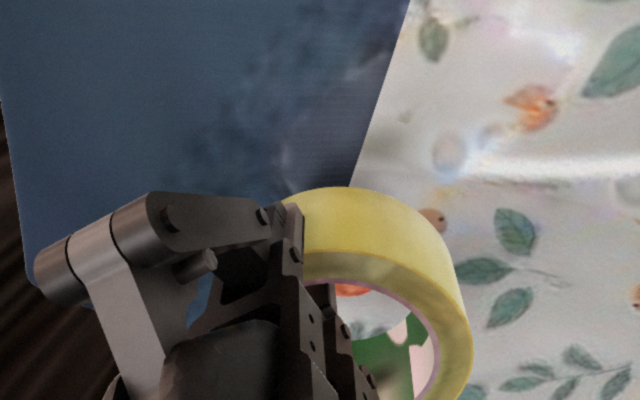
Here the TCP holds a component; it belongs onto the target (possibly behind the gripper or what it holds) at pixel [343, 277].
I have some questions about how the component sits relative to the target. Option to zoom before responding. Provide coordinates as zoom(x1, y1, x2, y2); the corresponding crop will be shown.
zoom(220, 60, 560, 400)
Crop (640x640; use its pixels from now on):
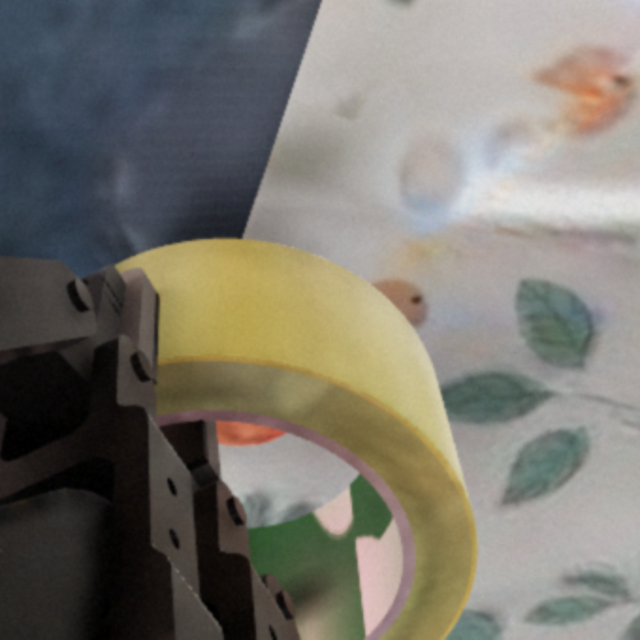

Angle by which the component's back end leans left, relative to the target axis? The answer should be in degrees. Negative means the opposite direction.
-4
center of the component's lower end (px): [230, 420]
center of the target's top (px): [231, 409]
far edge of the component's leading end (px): [204, 564]
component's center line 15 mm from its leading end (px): [227, 459]
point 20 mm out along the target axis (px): [222, 459]
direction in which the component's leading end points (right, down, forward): [0.08, -0.48, 0.88]
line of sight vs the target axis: 37 deg
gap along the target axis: 4 mm
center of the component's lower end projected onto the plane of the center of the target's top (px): [231, 409]
